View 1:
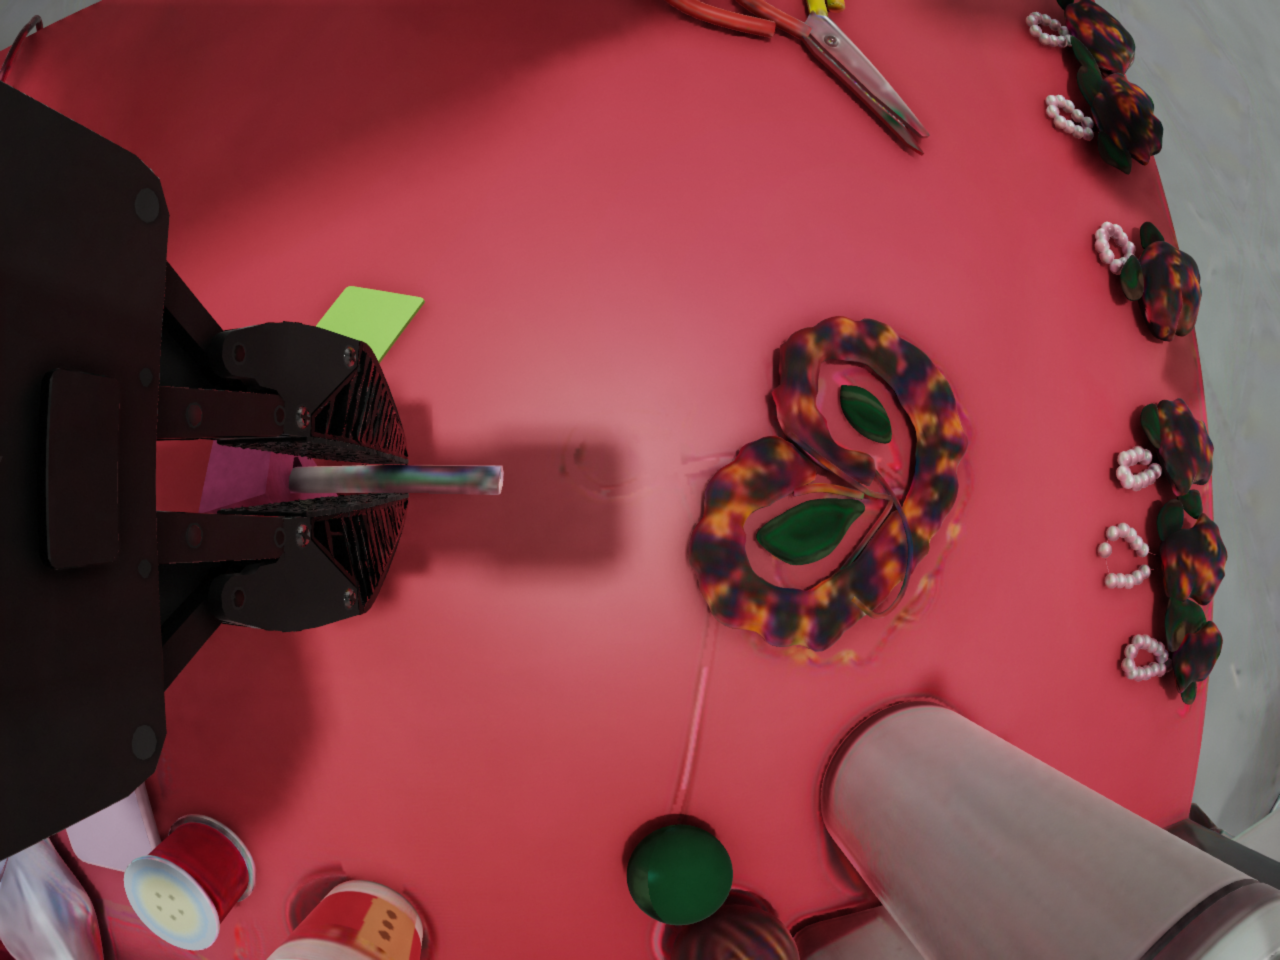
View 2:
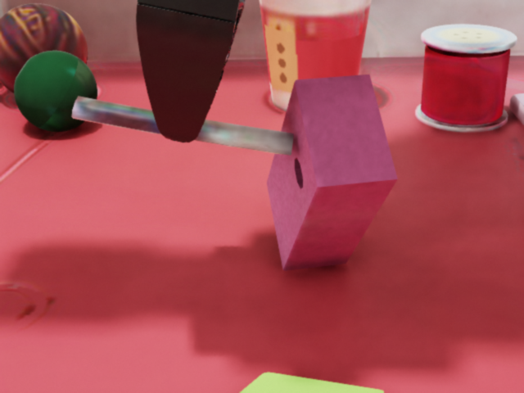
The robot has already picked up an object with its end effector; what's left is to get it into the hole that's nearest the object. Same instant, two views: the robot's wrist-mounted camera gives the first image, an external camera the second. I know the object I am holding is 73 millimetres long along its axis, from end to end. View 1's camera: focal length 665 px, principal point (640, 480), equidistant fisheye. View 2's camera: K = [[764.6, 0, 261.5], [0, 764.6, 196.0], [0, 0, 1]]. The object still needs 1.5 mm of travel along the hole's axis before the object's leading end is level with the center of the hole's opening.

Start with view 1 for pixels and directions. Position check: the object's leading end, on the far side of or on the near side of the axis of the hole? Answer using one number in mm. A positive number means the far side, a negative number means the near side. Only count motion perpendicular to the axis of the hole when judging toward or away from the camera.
-9.6
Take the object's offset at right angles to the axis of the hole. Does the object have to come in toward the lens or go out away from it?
out
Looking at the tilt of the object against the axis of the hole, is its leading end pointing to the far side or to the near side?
Far side
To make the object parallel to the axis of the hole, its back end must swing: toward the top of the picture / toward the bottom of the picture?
Up
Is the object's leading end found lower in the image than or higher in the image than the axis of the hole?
Lower
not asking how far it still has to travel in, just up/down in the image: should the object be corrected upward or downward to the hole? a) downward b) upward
b
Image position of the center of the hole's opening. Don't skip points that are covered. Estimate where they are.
(298, 473)
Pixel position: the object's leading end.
(293, 479)
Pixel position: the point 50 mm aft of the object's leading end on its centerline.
(429, 480)
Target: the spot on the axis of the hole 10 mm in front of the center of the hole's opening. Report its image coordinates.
(323, 465)
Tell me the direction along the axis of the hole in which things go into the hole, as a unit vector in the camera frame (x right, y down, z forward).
[-0.96, 0.25, -0.09]
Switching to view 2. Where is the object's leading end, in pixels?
(292, 144)
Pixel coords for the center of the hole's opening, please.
(298, 173)
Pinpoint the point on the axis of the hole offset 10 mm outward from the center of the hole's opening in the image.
(269, 176)
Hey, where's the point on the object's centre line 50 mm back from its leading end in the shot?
(143, 118)
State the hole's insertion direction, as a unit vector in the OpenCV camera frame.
[0.98, -0.10, 0.18]
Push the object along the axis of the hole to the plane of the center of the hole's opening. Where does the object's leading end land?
(296, 144)
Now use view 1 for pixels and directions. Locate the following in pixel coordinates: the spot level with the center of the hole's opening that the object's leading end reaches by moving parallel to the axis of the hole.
(289, 481)
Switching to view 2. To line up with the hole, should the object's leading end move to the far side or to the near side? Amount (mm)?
Far side, 1.2 mm
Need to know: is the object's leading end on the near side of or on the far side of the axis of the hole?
Near side
